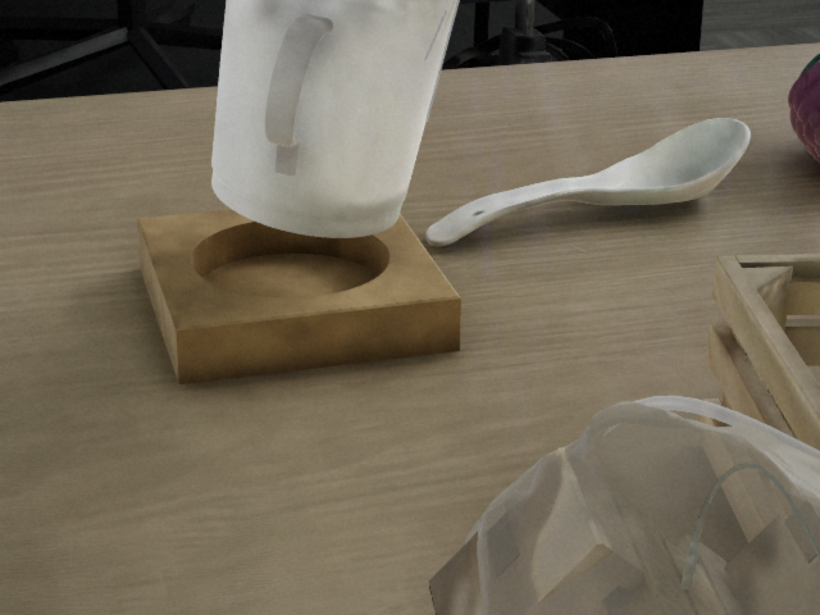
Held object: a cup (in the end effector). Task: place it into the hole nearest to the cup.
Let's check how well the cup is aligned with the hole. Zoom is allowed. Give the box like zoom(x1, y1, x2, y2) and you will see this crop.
zoom(130, 0, 620, 490)
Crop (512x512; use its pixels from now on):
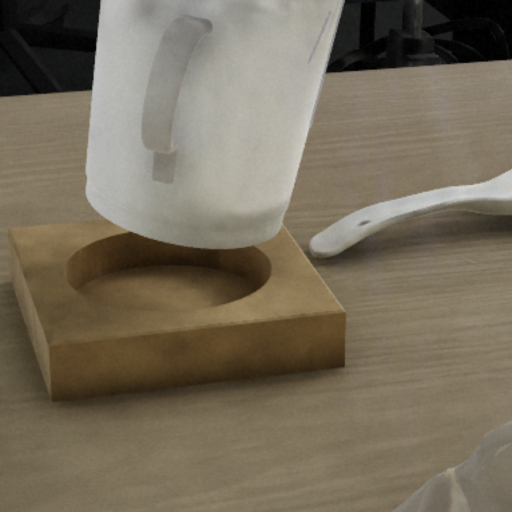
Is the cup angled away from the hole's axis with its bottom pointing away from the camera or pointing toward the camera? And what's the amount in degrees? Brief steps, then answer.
If it were straight, the cup would be seen about 68° from end-on
It's seen about 67° from end-on
Its upper end leans 68 - 67 = 1° toward the camera, so its bottom points away from the camera
So: Away, 1°
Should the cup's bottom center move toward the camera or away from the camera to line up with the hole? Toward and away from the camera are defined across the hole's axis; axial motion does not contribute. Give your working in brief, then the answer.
Bottom at (184, 206), hole at (168, 268)
Gap along the axis ≈ 19.3 mm
Pushed straight in, it lands at (185, 260)
Its miss has a component of 6.8 px away from the camera
Scale that way ≈ 1.23 px/mm
Offset = 6.8 / 1.23 = 5.5 mm
So: Toward
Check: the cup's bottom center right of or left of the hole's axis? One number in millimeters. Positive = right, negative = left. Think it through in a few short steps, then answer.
Bottom at (184, 206), hole at (168, 268)
Gap along the axis ≈ 19.3 mm
Pushed straight in, it lands at (185, 260)
Its miss has a component of 16.8 px right
Scale that way ≈ 3.05 px/mm
Offset = 16.8 / 3.05 = 5.5 mm
So: +5.5
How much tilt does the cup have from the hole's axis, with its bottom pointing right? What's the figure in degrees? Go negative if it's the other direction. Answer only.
-10
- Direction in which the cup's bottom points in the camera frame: [-0.19, 0.88, 0.43]
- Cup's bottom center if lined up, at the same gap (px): (167, 213)
